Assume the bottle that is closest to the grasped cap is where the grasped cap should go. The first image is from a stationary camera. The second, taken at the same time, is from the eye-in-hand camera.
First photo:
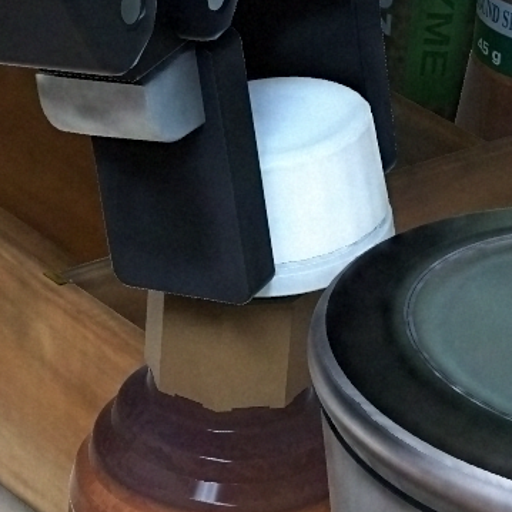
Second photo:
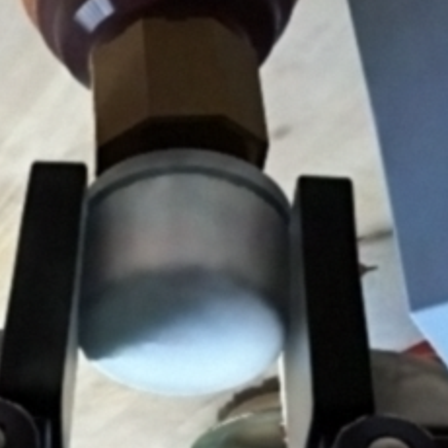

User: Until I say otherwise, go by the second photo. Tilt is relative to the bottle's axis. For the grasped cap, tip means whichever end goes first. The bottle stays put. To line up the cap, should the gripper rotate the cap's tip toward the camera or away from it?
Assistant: Rotate the tip 10° toward the camera.
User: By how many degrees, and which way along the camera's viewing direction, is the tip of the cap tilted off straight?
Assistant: 10° away from the camera
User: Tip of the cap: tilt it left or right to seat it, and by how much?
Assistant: Left by 5°
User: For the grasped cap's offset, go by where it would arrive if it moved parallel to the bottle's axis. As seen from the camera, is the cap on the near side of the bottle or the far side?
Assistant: far
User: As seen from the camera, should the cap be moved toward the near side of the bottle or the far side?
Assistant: near
